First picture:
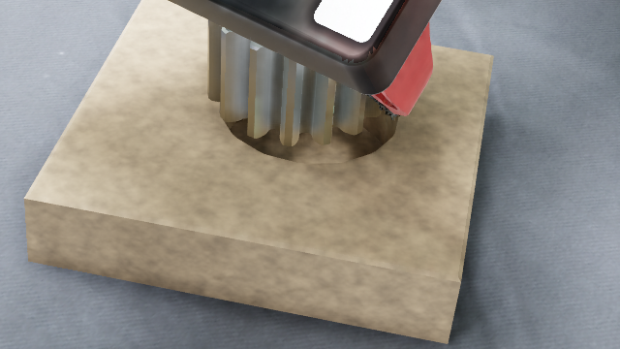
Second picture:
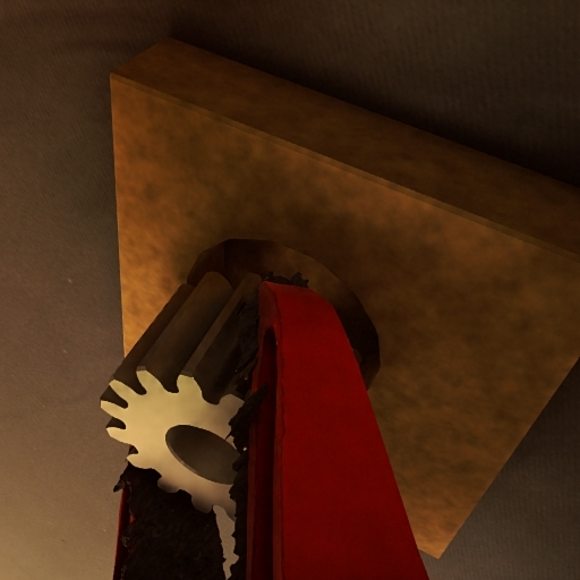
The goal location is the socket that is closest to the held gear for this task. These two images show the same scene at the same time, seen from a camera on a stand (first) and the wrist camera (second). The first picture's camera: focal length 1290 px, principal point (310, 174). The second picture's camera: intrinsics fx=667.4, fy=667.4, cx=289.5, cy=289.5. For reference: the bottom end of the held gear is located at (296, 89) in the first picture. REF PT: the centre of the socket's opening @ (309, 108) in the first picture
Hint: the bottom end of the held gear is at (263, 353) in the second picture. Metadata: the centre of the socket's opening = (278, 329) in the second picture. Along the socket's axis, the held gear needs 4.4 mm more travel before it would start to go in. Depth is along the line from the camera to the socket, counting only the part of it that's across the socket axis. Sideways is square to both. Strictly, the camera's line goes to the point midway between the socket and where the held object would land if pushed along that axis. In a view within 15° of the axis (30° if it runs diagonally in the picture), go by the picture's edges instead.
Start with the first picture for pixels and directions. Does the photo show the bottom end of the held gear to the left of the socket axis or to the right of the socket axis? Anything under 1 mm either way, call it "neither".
Left
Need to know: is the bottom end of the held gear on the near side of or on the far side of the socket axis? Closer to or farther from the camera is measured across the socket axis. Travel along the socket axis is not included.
Far side
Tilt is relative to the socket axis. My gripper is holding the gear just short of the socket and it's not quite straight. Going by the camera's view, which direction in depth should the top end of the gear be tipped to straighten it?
Away from the camera
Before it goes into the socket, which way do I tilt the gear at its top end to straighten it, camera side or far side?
Far side
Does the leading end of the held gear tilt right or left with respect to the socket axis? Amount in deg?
Right, 1 deg
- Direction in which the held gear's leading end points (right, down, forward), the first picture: [-0.06, 0.74, 0.67]
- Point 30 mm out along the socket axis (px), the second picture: (198, 441)
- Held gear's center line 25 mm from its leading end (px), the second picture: (206, 454)
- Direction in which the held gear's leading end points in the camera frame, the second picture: [0.36, -0.63, 0.69]
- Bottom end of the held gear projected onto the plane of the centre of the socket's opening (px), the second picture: (273, 339)
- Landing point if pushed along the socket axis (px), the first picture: (295, 104)
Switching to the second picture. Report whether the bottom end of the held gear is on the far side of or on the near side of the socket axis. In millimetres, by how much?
Far side, 3.5 mm
